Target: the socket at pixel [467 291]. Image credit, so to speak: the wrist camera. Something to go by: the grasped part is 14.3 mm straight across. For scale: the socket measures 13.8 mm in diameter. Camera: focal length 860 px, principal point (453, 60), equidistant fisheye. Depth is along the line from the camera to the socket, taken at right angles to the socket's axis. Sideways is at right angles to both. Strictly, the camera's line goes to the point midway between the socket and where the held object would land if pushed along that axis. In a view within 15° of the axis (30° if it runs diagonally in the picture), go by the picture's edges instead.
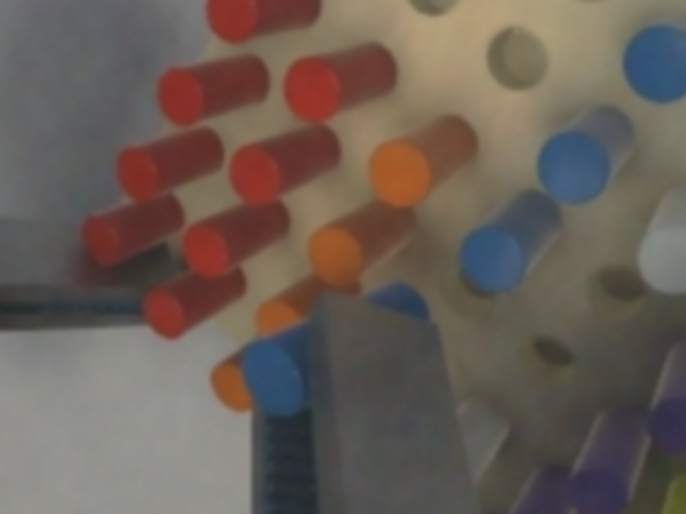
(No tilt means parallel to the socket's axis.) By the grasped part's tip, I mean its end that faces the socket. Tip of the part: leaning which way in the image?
Right
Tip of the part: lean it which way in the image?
Left
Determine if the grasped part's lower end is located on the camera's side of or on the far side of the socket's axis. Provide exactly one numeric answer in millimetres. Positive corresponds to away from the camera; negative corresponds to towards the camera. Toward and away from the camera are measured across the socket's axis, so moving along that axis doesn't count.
-6.7
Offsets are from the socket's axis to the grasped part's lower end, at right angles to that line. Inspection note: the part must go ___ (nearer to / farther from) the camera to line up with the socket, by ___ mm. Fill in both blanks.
Farther from, 6.7 mm
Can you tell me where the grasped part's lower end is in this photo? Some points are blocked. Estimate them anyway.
(402, 314)
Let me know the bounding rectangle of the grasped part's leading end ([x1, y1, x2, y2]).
[374, 280, 432, 346]
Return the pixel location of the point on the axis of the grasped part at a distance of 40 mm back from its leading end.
(271, 379)
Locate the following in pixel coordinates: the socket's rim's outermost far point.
(450, 308)
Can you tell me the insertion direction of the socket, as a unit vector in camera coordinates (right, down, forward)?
[0.37, -0.13, 0.92]
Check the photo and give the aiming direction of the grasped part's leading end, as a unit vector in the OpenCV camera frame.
[0.51, -0.05, 0.86]
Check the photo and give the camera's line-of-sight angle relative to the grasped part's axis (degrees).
39°
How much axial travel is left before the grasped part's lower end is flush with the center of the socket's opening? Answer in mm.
36.2 mm
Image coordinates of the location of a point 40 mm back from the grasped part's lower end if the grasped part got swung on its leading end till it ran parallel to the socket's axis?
(302, 403)
